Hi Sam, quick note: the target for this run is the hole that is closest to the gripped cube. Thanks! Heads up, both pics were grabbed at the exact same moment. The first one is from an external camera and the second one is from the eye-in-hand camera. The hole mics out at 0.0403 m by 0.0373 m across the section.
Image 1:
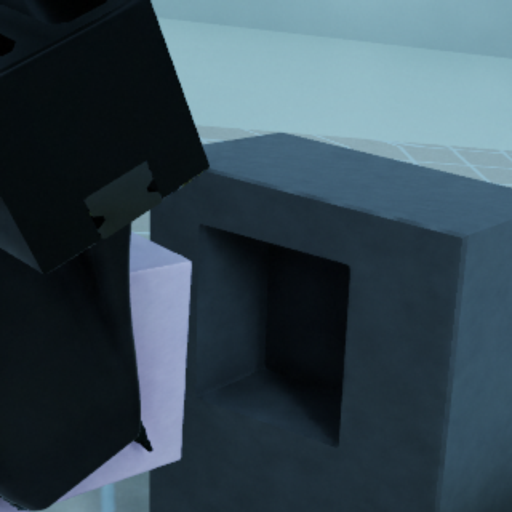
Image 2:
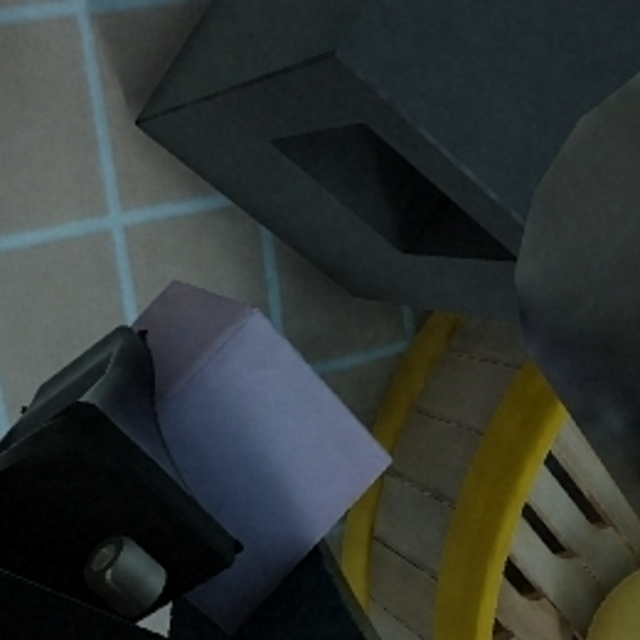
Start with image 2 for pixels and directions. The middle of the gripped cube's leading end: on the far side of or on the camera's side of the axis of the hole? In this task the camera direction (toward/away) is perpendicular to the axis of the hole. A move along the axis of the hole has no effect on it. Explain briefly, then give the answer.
Image 2: leading end at (279, 362), hole at (386, 197)
Image 1: leading end at (124, 327), hole at (269, 336)
Let g be the gap along the axis, d the offset away from image 2's camera, and s the offset to the right in image 2
s ≈ 0.2 mm
In image 2 it looks 31.3 mm out along the axis: 0.96 g + 0.29 d = 31.3
In image 1 it looks -11.0 mm across the axis (down is positive): 0.99 d + 0.16 s = -11.0
Solving: g = 36.0 mm, d = -11.1 mm
=> Camera's side
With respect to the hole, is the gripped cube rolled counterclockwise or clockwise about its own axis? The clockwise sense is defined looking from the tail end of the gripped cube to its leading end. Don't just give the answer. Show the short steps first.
Across its leading end, its midline runs from (212, 288) to (340, 429)
Matched to the hole, that would run from (209, 287) to (343, 430)
So it's rolled about 4° clockwise
=> Clockwise
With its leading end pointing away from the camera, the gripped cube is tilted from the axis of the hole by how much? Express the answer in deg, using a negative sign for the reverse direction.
5
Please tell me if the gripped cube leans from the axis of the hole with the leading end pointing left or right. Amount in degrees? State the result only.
Right, 9°
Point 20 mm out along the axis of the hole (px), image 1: (203, 362)
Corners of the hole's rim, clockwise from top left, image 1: (198, 223), (350, 265), (338, 448), (195, 400)
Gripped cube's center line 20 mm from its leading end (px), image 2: (199, 449)
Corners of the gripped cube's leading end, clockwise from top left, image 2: (172, 276), (261, 302), (399, 457), (292, 406)
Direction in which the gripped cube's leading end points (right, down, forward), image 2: [0.68, -0.74, 0.04]
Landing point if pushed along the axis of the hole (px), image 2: (398, 181)
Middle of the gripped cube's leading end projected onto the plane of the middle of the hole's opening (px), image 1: (254, 284)
